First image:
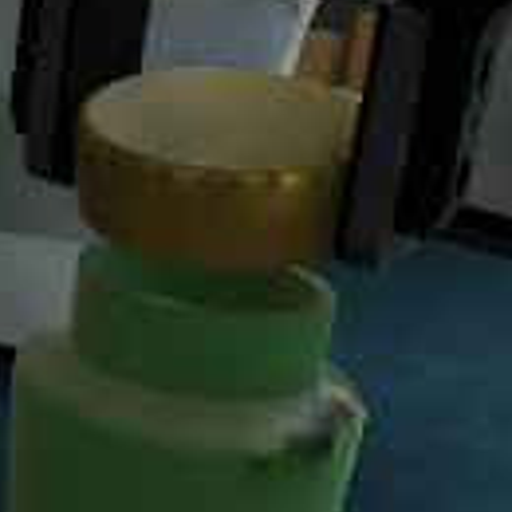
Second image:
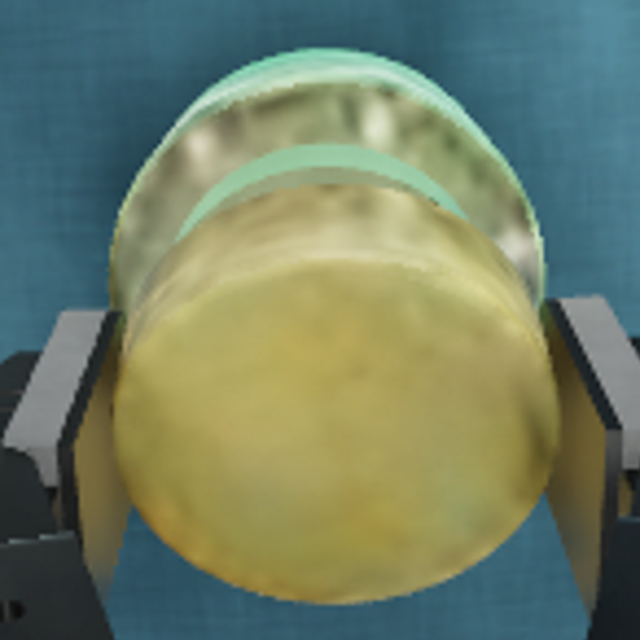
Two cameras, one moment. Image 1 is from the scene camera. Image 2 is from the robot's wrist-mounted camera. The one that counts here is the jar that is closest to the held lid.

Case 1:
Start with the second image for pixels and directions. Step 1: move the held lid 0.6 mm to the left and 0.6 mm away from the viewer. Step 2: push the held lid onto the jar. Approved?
No. Tilt the held lid's back end 15° toward the viewer, pivoting on its leading end. Then make that move, and push it straight on.
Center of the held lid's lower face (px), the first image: [225, 201]
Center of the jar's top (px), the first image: [208, 274]
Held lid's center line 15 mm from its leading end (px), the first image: [231, 112]
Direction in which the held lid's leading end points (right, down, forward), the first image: [-0.10, 0.90, 0.43]
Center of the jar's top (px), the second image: [327, 336]
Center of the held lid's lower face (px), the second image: [333, 366]
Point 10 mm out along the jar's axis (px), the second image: [328, 365]
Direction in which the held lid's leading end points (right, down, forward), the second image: [-0.02, -0.36, 0.93]
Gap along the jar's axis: 12.1 mm
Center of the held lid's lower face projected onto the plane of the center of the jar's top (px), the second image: [332, 331]
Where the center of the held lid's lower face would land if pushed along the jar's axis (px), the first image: [213, 274]
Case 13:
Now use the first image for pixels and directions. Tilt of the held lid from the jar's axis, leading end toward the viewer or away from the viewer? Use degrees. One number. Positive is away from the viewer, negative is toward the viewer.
13
